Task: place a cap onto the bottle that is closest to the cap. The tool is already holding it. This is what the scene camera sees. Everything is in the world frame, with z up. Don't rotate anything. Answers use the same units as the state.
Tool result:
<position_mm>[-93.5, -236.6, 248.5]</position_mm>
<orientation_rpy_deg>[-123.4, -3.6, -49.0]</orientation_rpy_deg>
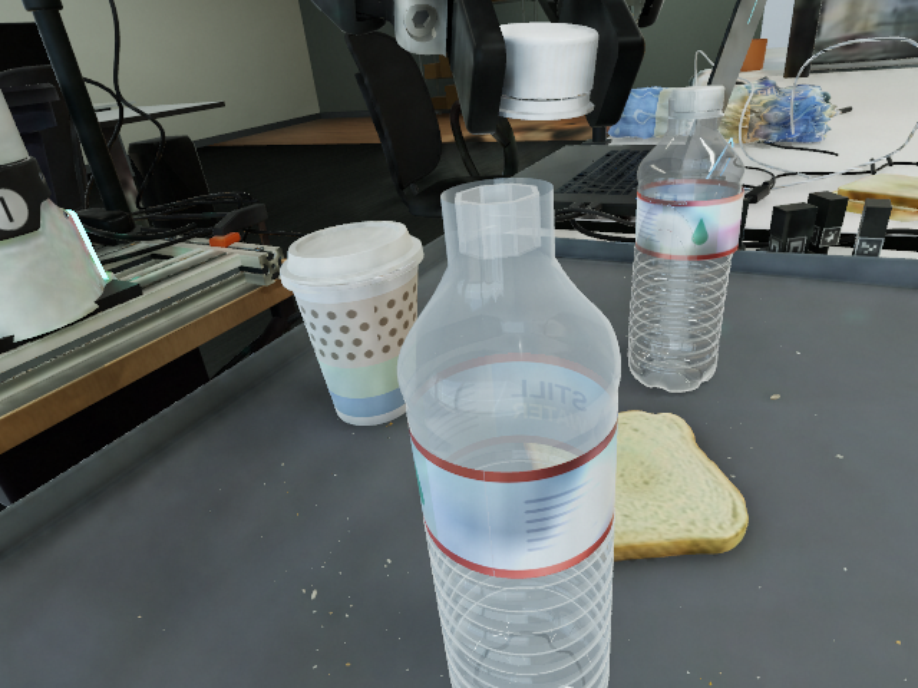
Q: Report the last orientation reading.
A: [-123.4, -3.6, -49.0]

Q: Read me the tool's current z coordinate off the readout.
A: 248.5

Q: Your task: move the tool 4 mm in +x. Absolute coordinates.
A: [-89.5, -236.6, 248.5]
